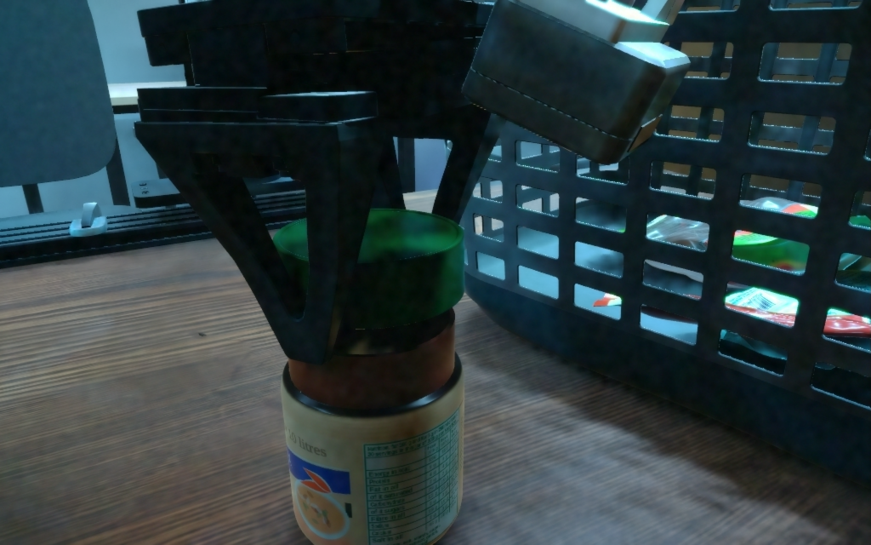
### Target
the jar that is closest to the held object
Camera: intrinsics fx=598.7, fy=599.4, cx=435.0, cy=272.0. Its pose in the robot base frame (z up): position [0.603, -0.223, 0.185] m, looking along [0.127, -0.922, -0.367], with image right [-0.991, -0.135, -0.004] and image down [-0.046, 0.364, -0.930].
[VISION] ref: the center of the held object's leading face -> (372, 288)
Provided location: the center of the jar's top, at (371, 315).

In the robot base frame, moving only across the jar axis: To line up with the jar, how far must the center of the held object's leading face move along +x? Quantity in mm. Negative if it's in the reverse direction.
-1
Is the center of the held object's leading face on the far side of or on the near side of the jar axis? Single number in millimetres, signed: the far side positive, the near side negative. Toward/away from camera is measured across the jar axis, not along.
6
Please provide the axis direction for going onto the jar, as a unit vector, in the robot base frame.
[0.00, 0.00, -1.00]
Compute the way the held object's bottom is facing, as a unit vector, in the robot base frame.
[0.00, 0.01, -1.00]
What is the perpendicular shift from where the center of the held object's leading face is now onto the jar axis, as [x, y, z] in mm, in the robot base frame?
[-0.9, 6.3, 0.0]
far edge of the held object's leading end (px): (370, 258)
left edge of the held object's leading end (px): (277, 293)
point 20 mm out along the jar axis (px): (368, 261)
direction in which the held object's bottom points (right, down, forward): [0.01, 0.93, 0.36]
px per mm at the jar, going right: 2.9
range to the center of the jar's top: 21.2 cm
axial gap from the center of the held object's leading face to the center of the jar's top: 7 mm
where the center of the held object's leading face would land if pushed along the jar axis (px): (373, 307)
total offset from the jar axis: 6 mm
